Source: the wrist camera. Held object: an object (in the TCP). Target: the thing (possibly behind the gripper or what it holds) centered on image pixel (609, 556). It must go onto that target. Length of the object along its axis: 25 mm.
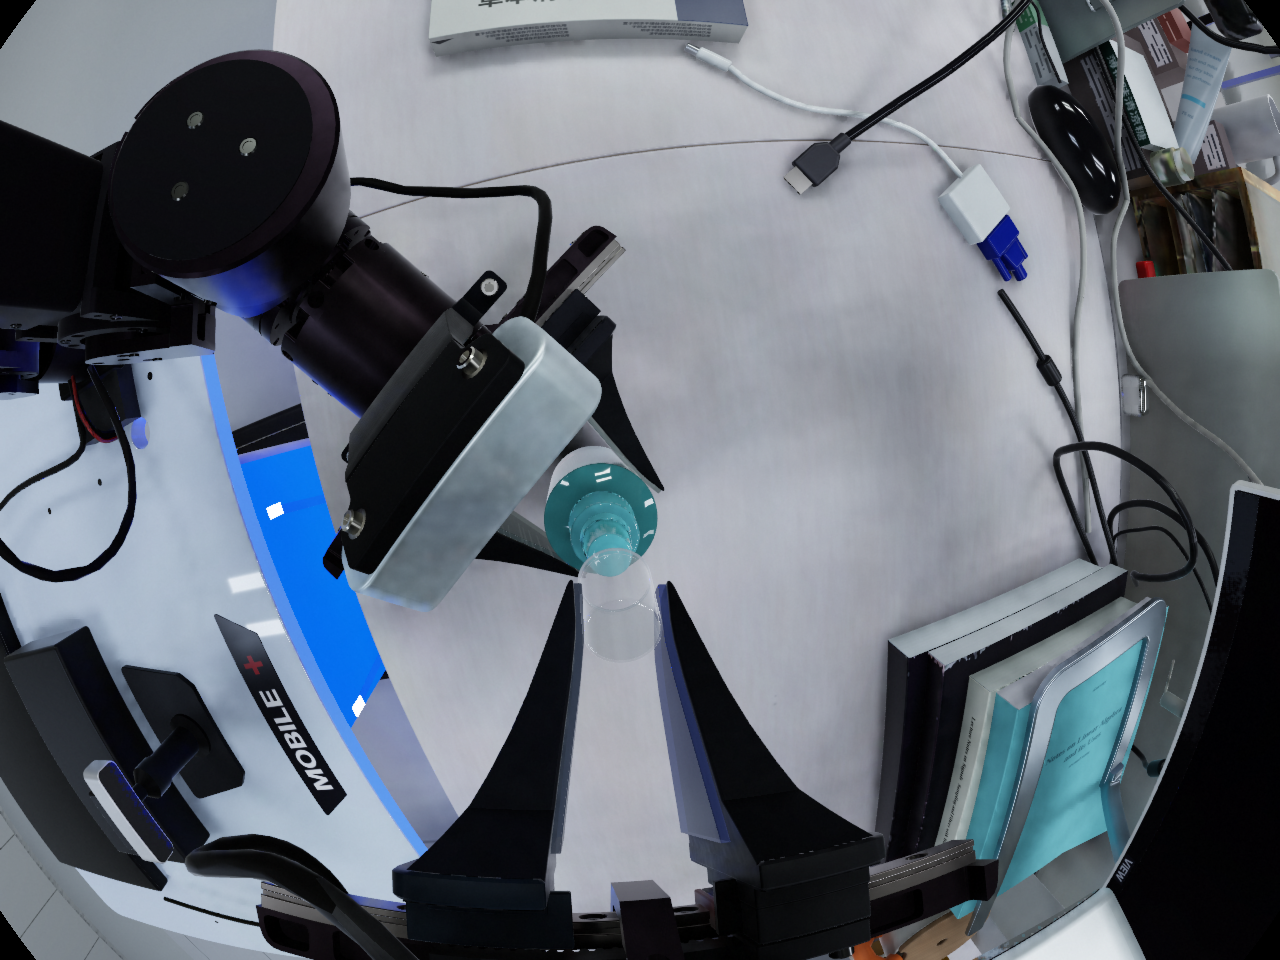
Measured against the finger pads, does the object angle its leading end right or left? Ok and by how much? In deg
0°

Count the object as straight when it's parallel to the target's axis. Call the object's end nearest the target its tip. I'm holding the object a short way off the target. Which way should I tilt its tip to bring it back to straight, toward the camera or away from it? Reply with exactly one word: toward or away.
away

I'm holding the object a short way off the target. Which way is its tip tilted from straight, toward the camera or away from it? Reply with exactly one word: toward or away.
toward
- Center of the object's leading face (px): (614, 580)
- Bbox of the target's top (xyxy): [587, 534, 632, 577]
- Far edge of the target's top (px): (614, 577)
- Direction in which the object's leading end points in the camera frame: [-0.12, -0.33, 0.94]

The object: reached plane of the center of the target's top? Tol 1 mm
No
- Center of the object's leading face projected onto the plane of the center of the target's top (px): (609, 555)
